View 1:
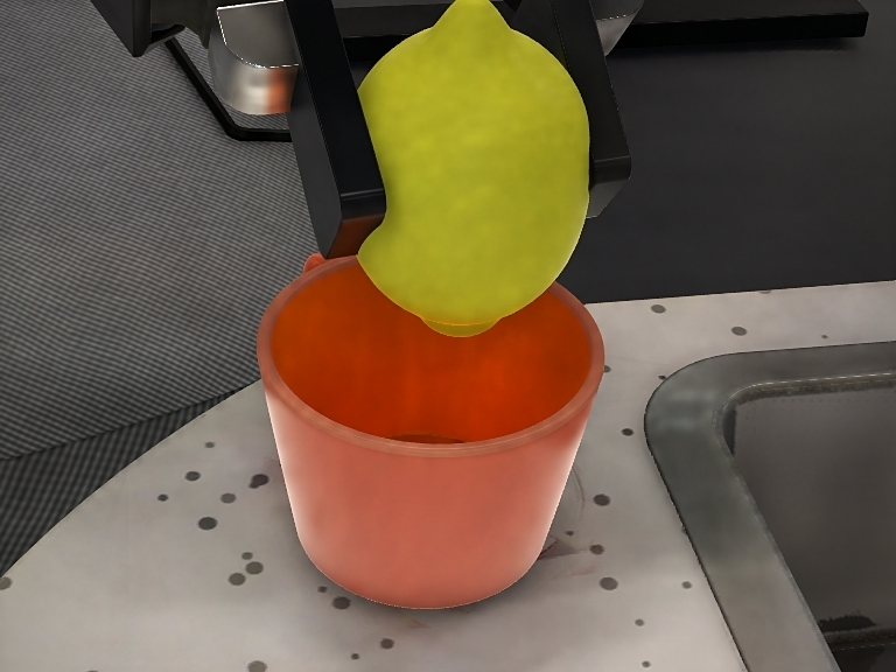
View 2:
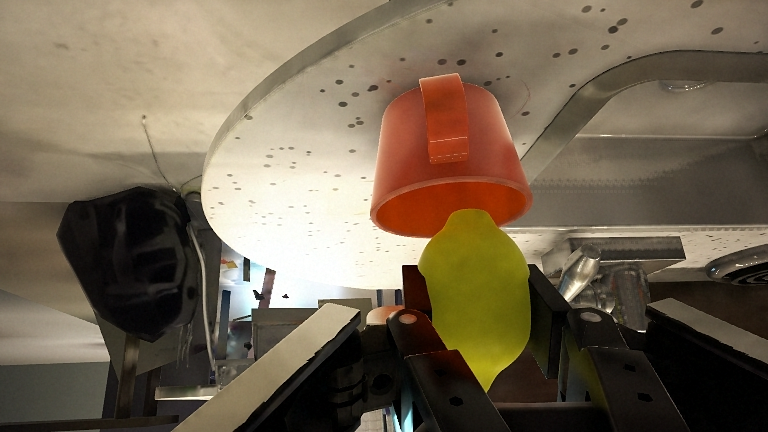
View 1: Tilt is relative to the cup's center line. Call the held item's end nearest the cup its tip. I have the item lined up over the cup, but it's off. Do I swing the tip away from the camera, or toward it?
Toward the camera.
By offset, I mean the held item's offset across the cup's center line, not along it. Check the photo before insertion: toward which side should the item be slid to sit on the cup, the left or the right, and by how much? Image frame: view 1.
The left, 5 mm
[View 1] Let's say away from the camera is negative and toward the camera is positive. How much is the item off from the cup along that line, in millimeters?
-6 mm
